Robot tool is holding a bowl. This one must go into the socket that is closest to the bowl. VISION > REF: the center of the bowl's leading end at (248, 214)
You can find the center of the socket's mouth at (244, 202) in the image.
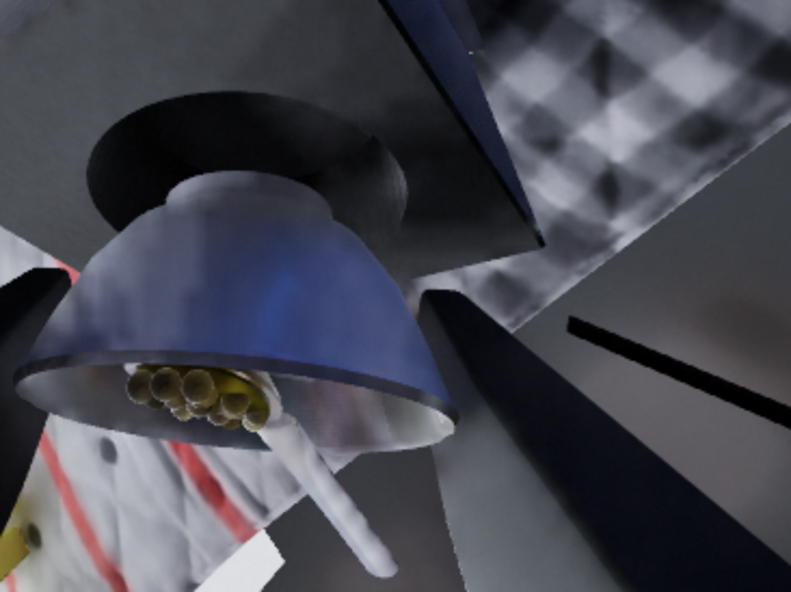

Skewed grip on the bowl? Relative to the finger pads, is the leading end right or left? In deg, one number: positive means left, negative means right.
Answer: -1
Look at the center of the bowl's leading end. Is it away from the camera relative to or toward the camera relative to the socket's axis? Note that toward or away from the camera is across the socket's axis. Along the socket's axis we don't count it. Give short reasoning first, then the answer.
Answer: Leading end at (248, 214), socket at (244, 202)
Gap along the axis ≈ 3.0 mm
Pushed straight in, it lands at (250, 192)
Its miss has a component of 10.5 px toward the camera
Scale that way ≈ 4.41 px/mm
Offset = 10.5 / 4.41 = 2.4 mm
Answer: toward
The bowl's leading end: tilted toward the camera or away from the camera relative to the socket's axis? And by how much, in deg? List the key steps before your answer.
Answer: Leading end at (248, 214)
20 mm back along its center line: (232, 415)
If it were straight, that would be at (232, 410)
The difference has a component of 6.8 px away from the camera
At about 3.29 px/mm, that's 6.8 / 3.29 = 2.1 mm
Its rear end leans asin(2.1 / 20) = 6° that way, so its leading end points toward the camera
Answer: toward, 6°
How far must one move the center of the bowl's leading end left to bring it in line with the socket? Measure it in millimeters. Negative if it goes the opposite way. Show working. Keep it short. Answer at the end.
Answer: Leading end at (248, 214), socket at (244, 202)
Gap along the axis ≈ 3.0 mm
Pushed straight in, it lands at (250, 192)
Its miss has a component of 4.5 px right
Scale that way ≈ 7.7 px/mm
Offset = 4.5 / 7.7 = 0.6 mm
Answer: 0.6
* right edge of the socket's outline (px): (402, 216)
